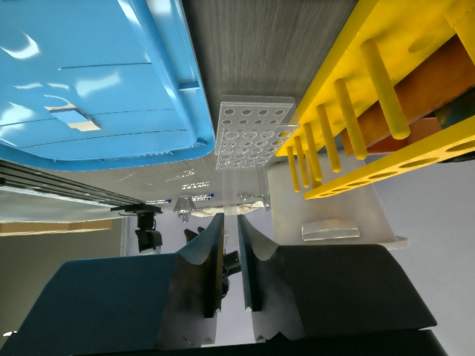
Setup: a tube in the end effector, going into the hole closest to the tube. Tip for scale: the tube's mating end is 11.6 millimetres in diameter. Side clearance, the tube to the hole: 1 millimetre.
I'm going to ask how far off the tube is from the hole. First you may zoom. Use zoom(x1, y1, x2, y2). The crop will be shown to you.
zoom(180, 100, 280, 200)
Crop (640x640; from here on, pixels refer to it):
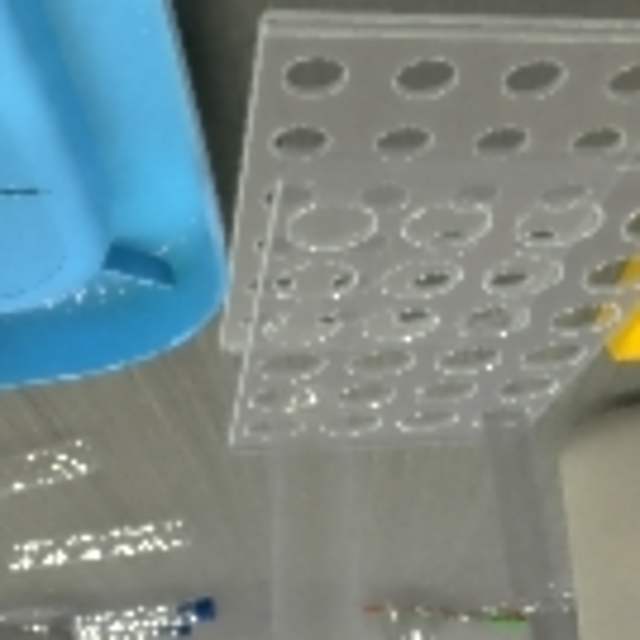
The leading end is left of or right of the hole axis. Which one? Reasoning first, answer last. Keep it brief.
Leading end at (308, 388), hole at (332, 228)
Gap along the axis ≈ 25.9 mm
Pushed straight in, it lands at (292, 233)
Its miss has a component of 40.1 px left
Scale that way ≈ 6.43 px/mm
Offset = 40.1 / 6.43 = 6.2 mm
Answer: Left
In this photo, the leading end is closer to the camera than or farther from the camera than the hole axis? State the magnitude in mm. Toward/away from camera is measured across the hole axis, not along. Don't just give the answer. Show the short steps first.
Leading end at (308, 388), hole at (332, 228)
Gap along the axis ≈ 25.9 mm
Pushed straight in, it lands at (292, 233)
Its miss has a component of 0.9 px farther from the camera
Scale that way ≈ 3.13 px/mm
Offset = 0.9 / 3.13 = 0.3 mm
Answer: 0.3 mm farther
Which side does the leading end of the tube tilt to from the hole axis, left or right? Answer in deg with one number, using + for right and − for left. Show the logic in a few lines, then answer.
Leading end at (308, 388)
30 mm back along its center line: (315, 573)
If it were straight, that would be at (328, 583)
The difference has a component of 11.6 px left
At about 7.11 px/mm, that's 11.6 / 7.11 = 1.6 mm
Its back end leans asin(1.6 / 30) = 3° that way, so its leading end points right
Answer: 3
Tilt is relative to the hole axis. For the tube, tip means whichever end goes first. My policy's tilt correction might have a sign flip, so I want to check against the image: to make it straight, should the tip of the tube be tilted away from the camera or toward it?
The tip should be tilted toward the camera.
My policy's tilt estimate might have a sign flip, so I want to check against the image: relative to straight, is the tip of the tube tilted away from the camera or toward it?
The tip is tilted away from the camera.
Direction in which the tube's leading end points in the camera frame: [-0.05, -0.90, 0.43]
